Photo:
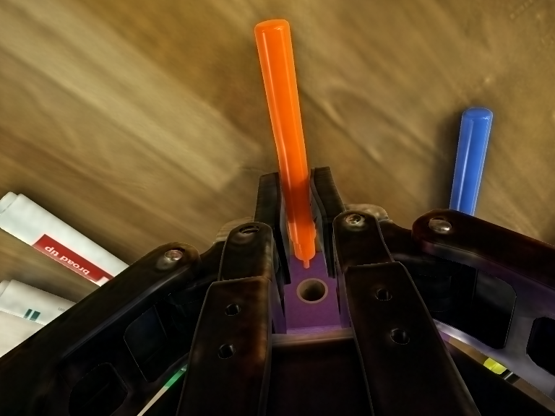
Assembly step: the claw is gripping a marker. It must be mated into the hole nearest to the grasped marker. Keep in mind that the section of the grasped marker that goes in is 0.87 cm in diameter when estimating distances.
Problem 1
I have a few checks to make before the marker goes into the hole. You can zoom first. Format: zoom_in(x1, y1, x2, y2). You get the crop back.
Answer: zoom_in(250, 200, 370, 320)
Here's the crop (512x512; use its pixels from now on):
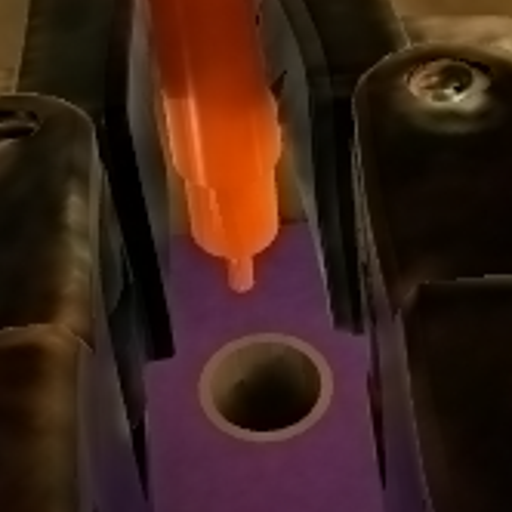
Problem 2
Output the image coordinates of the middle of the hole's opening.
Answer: (265, 385)
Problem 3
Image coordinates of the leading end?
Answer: (242, 287)
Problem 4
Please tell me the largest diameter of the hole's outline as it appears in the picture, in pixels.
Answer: 112
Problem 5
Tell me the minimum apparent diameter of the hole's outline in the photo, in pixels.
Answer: 89
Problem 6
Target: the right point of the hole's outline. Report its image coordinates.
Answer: (321, 378)
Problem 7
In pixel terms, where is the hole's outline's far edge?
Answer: (258, 341)
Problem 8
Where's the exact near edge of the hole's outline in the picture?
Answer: (272, 431)
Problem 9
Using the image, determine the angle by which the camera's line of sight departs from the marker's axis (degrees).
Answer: 41
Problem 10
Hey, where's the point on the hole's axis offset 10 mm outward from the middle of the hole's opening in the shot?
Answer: (255, 320)
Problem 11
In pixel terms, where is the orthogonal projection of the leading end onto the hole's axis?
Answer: (260, 353)
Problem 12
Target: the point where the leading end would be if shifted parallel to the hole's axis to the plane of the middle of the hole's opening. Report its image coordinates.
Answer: (247, 319)
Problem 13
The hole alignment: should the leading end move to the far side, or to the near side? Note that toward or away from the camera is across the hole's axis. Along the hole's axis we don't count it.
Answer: Near side
